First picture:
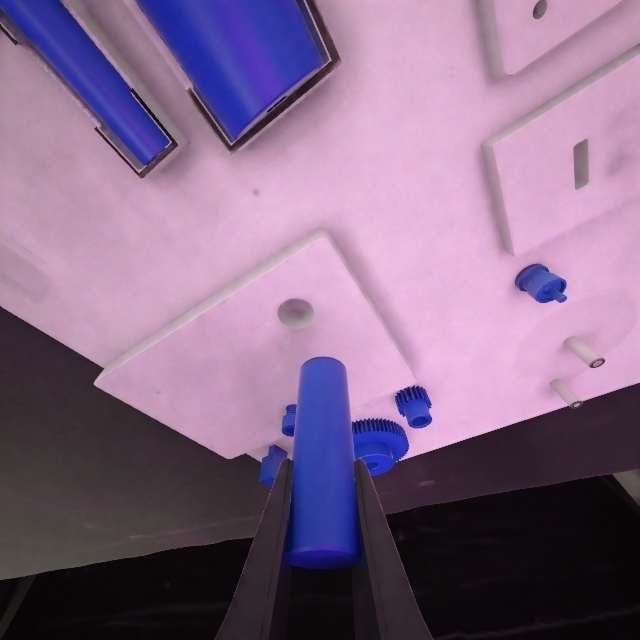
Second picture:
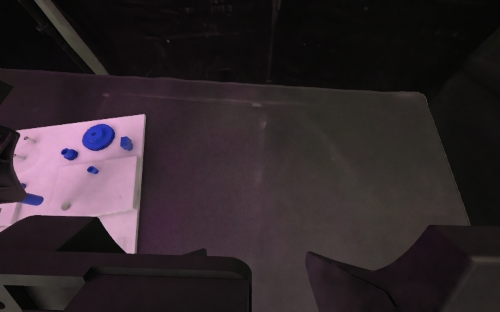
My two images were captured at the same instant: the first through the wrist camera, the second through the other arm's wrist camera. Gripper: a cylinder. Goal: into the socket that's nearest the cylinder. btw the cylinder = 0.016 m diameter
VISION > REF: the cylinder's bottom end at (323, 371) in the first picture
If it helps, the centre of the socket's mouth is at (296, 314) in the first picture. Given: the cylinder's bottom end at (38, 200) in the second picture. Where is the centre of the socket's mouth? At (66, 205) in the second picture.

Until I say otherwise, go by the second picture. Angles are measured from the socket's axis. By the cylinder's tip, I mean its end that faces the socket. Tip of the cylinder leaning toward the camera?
No
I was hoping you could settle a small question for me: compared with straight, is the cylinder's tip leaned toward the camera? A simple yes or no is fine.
No
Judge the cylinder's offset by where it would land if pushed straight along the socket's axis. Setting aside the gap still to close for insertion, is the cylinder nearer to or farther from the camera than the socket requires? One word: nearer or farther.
farther
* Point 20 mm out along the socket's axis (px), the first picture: (294, 342)
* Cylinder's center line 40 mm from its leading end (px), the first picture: (323, 508)
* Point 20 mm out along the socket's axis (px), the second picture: (56, 203)
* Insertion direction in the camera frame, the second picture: [0.01, 0.41, 0.91]
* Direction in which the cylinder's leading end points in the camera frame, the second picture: [-0.05, 0.40, 0.92]
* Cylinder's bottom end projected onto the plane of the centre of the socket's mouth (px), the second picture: (60, 205)
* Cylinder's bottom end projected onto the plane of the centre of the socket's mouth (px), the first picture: (318, 306)
